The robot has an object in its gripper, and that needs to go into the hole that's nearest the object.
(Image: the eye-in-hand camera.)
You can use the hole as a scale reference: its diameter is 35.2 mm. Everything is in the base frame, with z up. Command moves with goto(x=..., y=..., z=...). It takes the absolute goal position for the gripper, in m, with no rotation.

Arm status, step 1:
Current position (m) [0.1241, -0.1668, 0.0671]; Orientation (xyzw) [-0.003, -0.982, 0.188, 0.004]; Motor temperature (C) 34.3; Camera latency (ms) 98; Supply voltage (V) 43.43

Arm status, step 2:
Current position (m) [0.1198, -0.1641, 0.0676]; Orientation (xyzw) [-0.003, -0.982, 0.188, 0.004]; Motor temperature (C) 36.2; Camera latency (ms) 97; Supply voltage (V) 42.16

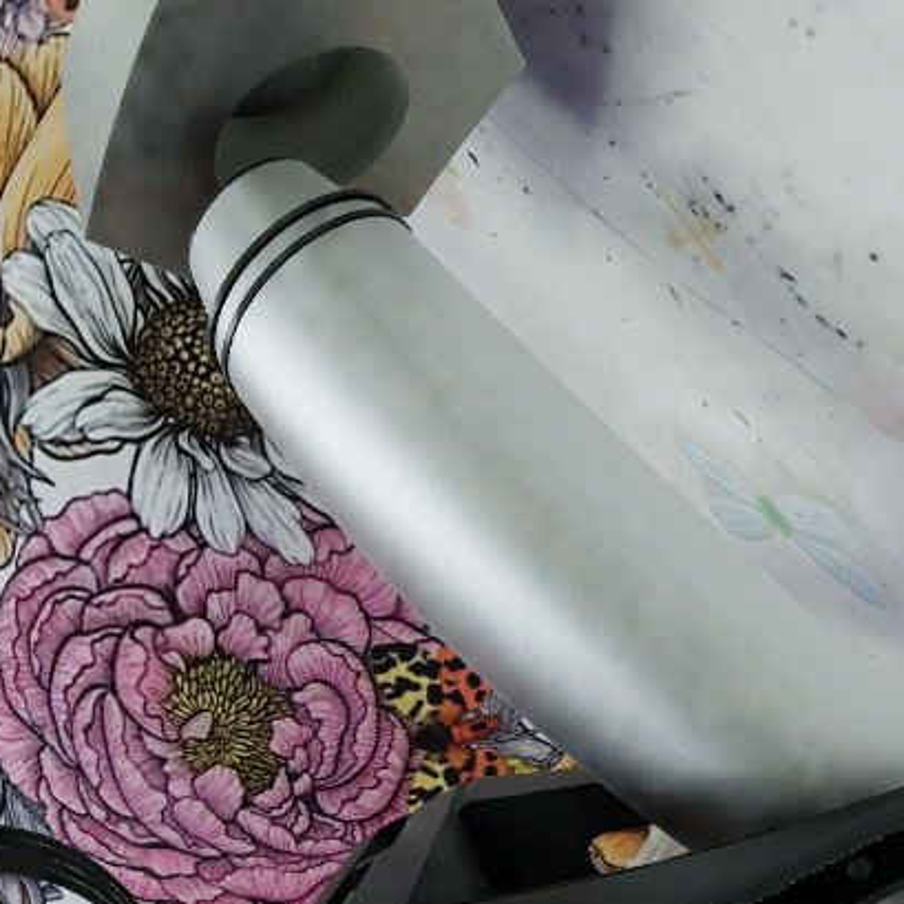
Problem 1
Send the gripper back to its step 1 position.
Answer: goto(x=0.1241, y=-0.1668, z=0.0671)
